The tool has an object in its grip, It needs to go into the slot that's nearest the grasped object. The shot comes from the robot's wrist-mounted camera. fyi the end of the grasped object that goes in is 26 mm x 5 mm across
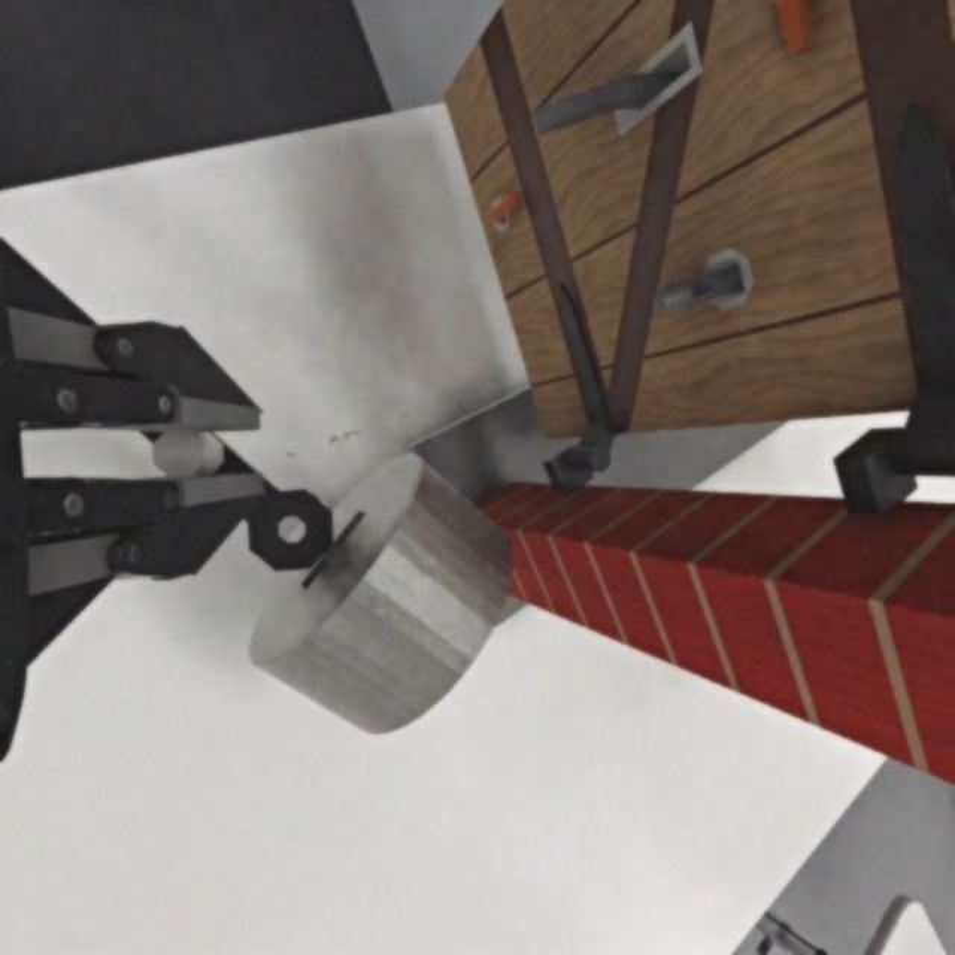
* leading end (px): (322, 555)
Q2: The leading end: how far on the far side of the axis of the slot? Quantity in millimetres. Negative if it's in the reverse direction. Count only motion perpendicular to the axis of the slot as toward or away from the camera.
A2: -1.1
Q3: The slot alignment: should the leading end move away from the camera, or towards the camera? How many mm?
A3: away, 1.1 mm
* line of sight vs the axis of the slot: 76°
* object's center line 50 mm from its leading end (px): (200, 451)
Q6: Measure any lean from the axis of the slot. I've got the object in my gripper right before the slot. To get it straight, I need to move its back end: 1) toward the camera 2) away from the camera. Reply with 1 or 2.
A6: 1
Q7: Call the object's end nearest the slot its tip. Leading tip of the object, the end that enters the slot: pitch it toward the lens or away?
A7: Away
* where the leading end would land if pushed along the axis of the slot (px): (326, 558)
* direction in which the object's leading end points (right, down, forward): [0.71, 0.68, 0.18]
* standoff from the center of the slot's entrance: 1.9 mm
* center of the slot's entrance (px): (333, 548)
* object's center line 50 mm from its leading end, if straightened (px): (189, 458)
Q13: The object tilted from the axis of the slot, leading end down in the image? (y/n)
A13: yes
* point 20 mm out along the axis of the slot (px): (285, 512)
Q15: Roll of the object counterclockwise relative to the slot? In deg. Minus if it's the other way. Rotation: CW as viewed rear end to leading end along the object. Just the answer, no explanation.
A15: -11
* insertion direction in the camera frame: [0.69, 0.63, 0.36]
